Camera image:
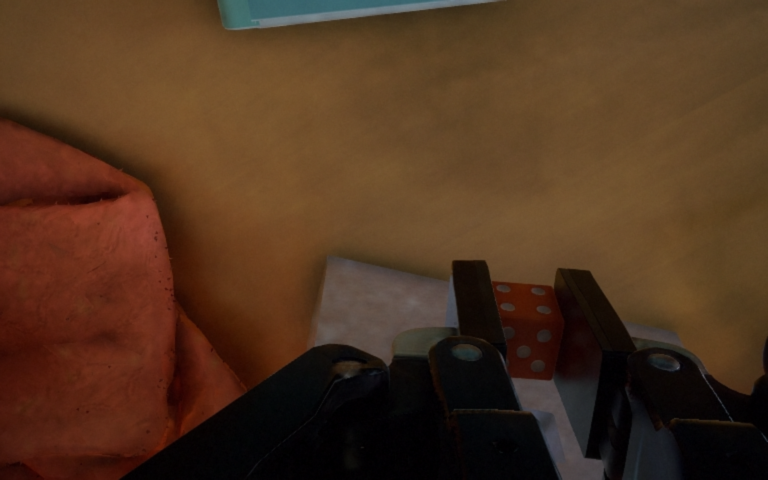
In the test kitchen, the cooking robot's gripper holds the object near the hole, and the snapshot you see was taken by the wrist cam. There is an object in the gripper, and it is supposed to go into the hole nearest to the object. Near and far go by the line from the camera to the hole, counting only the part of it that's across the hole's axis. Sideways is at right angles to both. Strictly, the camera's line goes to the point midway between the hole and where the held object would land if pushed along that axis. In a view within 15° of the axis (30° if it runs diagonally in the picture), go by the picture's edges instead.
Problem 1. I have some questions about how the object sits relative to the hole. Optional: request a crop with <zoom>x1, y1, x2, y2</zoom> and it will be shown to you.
<zoom>350, 200, 630, 480</zoom>
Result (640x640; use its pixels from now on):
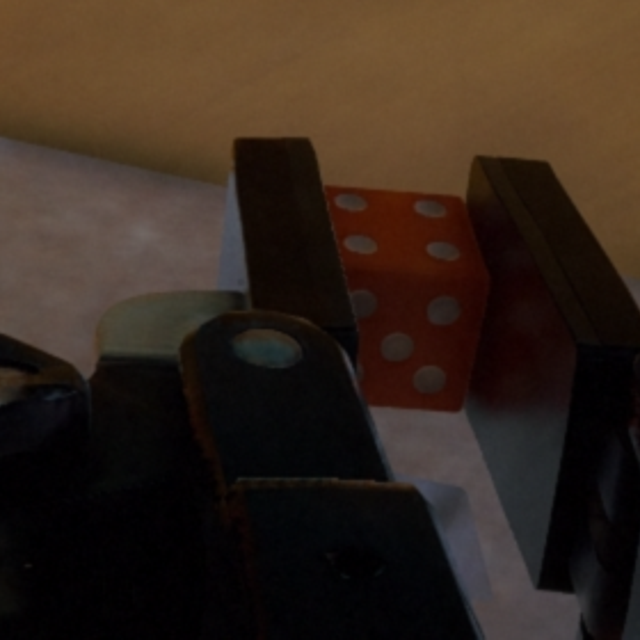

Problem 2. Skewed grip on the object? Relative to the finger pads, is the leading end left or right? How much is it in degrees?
left, 1.7 degrees

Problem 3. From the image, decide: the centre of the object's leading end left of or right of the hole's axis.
left

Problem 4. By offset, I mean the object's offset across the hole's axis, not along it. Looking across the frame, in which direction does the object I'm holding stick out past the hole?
To the left.
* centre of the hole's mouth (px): (399,527)
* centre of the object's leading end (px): (371,363)
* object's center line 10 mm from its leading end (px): (388,272)
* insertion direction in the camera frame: [-0.24, 0.85, 0.46]
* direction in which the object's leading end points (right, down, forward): [-0.08, 0.89, 0.45]
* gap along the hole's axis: 16.7 mm
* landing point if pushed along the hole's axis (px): (317,499)
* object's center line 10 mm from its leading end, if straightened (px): (406,276)
